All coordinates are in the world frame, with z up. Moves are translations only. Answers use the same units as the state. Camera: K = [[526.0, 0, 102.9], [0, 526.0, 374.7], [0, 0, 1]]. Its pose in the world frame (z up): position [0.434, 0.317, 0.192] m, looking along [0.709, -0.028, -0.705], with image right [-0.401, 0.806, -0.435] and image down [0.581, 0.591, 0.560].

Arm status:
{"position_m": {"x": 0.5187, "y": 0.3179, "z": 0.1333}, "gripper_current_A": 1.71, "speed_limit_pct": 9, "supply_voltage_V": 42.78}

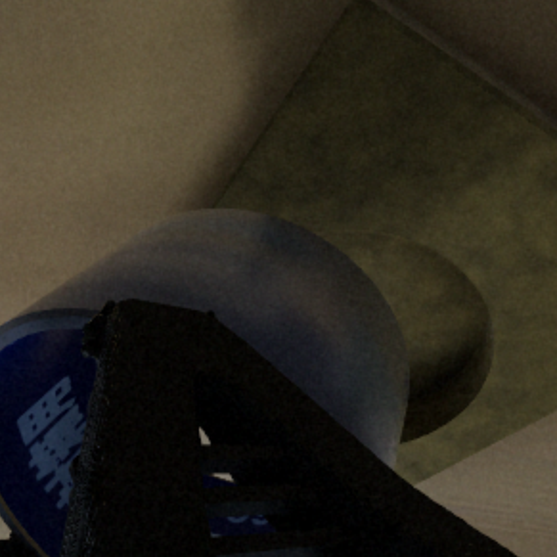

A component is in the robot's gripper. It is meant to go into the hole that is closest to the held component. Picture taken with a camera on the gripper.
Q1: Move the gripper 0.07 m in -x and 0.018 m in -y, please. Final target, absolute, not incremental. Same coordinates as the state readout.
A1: {"x": 0.4487, "y": 0.2999, "z": 0.1333}
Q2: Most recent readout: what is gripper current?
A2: 1.71 A
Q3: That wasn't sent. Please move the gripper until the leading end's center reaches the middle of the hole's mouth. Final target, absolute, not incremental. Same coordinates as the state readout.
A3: {"x": 0.5239, "y": 0.3505, "z": 0.0820}
